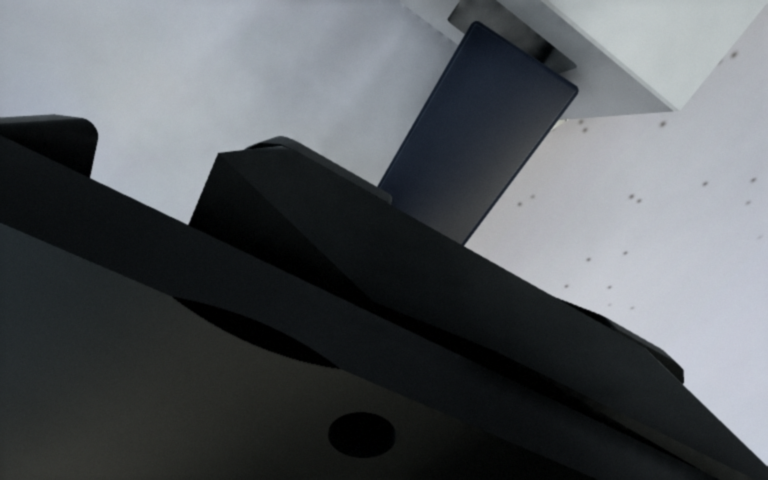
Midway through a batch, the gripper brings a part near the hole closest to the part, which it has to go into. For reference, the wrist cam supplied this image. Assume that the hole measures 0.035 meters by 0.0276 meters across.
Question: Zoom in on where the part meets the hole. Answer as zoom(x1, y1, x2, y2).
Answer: zoom(310, 0, 660, 350)
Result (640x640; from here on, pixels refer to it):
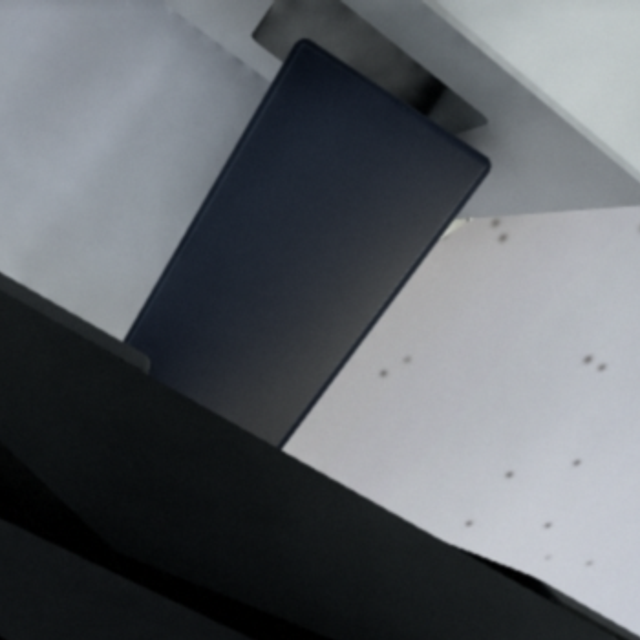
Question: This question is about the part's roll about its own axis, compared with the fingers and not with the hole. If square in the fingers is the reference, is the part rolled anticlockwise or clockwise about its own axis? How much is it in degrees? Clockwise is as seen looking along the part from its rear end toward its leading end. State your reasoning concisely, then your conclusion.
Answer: Across its leading end, its midline runs from (290, 55) to (463, 169)
Square in the fingers, that would run from (292, 51) to (457, 170)
So it's rolled about 8° anticlockwise
Answer: Anticlockwise, 8°
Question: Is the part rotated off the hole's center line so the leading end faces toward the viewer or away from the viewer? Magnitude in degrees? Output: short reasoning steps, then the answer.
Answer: If it were straight, the part would be seen about 69° from end-on
It's seen about 76° from end-on
Its rear end leans 76 - 69 = 7° away from the viewer, so its leading end points toward the viewer
Answer: Toward, 7°
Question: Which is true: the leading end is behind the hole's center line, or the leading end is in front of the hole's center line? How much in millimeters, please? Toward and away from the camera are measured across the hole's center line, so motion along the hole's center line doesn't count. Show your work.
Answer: Leading end at (378, 113), hole at (358, 75)
Gap along the axis ≈ 2.4 mm
Pushed straight in, it lands at (387, 99)
Its miss has a component of 5.1 px away from the viewer
Scale that way ≈ 2.84 px/mm
Offset = 5.1 / 2.84 = 1.8 mm
Answer: Behind, 1.8 mm
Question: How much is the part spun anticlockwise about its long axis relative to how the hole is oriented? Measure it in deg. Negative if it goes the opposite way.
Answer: 8
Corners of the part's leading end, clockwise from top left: (301, 29), (500, 162), (435, 175), (281, 74)
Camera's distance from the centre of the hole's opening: 11.6 cm
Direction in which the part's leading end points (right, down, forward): [0.50, -0.79, -0.36]
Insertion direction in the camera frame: [0.52, -0.82, -0.24]
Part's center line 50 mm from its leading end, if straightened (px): (210, 372)
